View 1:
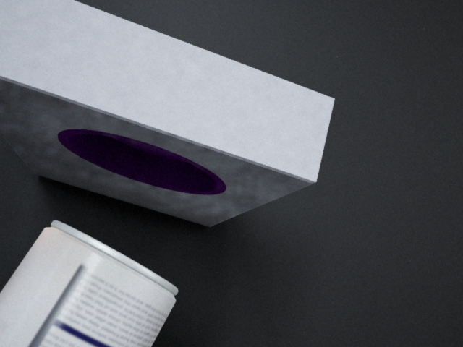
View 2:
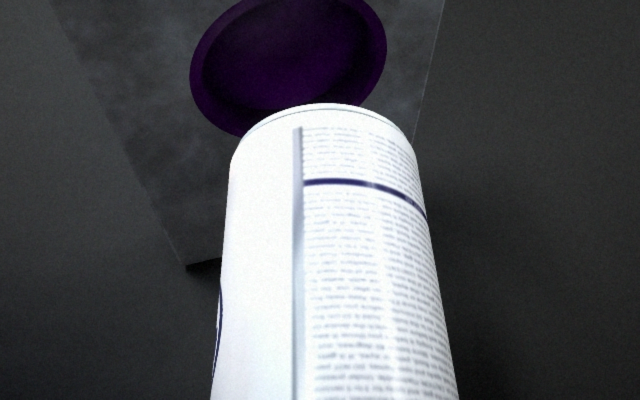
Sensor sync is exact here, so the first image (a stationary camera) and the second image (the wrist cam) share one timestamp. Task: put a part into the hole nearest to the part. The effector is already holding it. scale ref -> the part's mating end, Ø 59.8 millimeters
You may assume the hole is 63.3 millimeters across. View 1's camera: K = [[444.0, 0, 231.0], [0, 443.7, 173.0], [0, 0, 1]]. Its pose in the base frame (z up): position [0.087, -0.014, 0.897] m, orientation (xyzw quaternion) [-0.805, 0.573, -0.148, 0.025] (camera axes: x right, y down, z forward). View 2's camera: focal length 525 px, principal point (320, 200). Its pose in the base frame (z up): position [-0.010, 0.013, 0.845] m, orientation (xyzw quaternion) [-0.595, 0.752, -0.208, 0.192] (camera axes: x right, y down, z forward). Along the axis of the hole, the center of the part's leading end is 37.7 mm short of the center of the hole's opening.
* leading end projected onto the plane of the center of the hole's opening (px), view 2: (295, 86)
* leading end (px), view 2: (323, 165)
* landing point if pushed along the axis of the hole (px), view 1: (145, 170)

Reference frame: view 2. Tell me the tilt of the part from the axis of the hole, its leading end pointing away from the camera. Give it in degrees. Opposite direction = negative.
4
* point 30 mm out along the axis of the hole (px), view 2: (313, 136)

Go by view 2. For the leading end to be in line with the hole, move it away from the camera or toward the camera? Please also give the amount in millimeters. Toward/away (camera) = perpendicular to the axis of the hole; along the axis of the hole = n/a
toward, 6.5 mm

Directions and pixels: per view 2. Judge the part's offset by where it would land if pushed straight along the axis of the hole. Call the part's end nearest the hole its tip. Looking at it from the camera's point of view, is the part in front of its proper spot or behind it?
behind
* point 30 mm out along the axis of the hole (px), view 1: (120, 235)
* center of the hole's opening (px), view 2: (291, 74)
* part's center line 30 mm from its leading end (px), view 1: (75, 324)
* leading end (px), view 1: (117, 255)
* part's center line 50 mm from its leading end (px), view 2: (329, 308)
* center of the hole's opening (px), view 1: (143, 166)
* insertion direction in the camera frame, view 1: [0.26, -0.93, 0.26]

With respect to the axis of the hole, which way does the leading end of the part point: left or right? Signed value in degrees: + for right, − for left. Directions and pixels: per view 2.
13

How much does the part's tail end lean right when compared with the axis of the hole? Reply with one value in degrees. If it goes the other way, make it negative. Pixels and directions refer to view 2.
-13
